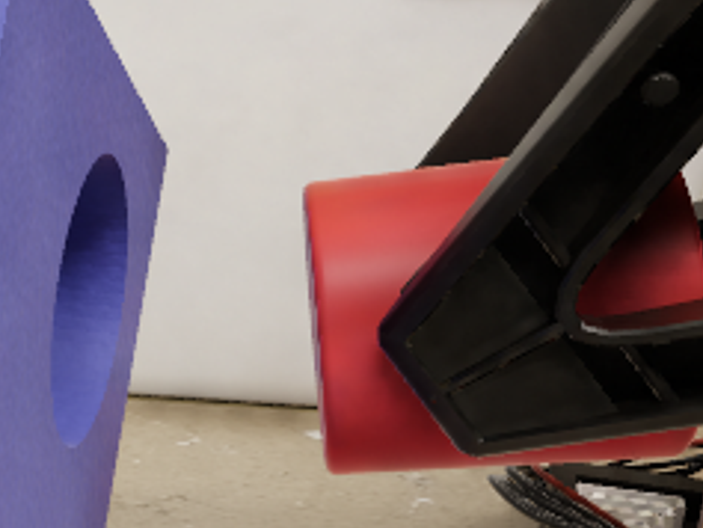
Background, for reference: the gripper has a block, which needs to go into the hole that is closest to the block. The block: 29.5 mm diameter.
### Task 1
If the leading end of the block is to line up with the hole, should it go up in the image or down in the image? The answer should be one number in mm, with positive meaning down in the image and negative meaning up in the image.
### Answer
-0.3

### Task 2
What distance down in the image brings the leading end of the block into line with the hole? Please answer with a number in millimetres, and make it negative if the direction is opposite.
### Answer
-0.3

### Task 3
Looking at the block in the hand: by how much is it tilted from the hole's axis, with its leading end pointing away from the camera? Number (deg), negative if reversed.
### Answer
-6

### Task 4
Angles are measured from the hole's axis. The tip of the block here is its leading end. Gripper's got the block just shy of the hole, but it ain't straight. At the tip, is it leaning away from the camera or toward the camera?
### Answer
Toward

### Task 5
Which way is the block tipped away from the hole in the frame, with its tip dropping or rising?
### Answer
dropping

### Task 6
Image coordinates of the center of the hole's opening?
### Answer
(92, 302)

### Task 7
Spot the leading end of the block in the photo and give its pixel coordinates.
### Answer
(314, 329)

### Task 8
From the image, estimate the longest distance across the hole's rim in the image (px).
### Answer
295

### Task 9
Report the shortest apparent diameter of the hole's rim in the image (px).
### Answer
67

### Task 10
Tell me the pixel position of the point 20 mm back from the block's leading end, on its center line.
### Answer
(539, 309)

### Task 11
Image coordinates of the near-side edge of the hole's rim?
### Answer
(55, 297)

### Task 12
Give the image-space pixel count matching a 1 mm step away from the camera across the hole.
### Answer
2.1

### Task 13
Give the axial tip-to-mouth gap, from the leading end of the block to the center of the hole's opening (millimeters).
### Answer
22.5

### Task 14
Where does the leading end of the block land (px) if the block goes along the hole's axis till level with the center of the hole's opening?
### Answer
(91, 305)

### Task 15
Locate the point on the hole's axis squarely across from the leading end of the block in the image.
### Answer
(314, 325)

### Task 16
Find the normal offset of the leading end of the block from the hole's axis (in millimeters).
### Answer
0.5
